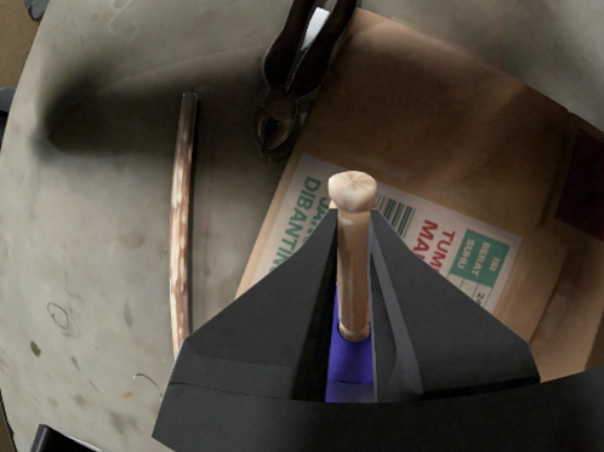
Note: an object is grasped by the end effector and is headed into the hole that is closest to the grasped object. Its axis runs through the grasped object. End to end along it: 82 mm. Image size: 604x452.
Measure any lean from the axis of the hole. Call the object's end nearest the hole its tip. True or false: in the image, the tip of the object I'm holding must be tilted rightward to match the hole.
False
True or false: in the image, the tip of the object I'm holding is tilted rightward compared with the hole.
True
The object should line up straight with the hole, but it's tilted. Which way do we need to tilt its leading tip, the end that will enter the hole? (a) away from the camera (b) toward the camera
a
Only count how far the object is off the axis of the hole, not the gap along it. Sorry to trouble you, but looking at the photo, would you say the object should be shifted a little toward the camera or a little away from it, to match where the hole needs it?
away
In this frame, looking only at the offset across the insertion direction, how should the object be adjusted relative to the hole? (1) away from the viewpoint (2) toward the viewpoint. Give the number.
1
